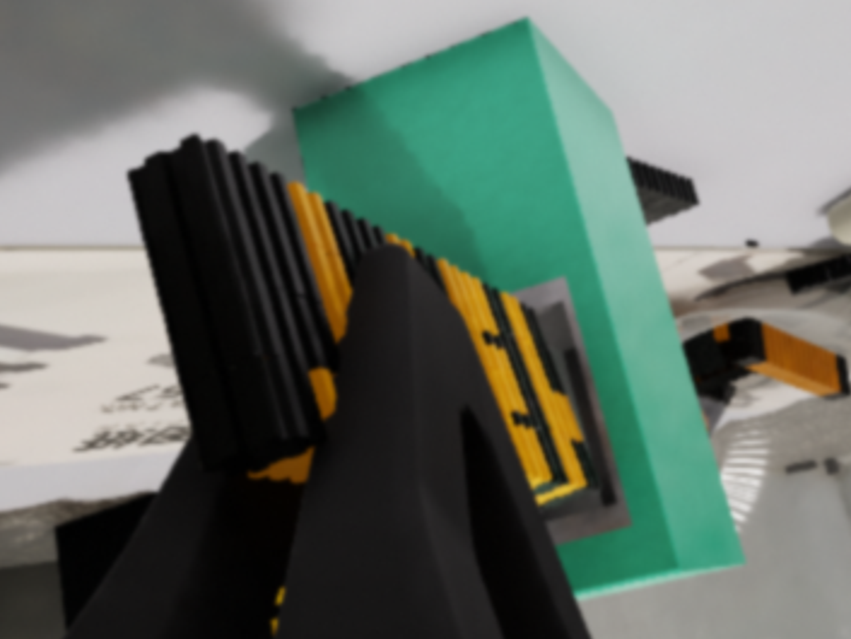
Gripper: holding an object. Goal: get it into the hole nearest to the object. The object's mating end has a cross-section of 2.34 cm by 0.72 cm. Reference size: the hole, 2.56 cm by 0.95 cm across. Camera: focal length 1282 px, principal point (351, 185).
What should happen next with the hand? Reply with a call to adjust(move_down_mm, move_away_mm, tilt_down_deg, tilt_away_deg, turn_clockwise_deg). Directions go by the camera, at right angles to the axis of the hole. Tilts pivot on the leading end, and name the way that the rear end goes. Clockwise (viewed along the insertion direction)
adjust(0.0, -0.1, 1, -1, 7)
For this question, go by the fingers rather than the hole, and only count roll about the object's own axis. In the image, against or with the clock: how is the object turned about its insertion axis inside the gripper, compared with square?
against the clock
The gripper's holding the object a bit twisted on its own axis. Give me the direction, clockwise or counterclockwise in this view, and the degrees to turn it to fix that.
Clockwise, 7°
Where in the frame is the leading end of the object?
(543, 406)
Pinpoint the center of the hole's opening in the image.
(553, 409)
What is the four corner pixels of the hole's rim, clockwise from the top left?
(494, 321), (563, 300), (617, 504), (543, 522)
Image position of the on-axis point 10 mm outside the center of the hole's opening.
(528, 402)
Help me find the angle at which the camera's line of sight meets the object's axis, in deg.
19
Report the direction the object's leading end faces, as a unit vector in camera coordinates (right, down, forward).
[0.44, 0.25, 0.86]
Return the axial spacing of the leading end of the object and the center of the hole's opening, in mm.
4
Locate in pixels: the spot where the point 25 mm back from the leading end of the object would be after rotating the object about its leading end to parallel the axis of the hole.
(471, 385)
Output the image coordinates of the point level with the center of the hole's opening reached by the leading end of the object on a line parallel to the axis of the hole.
(552, 409)
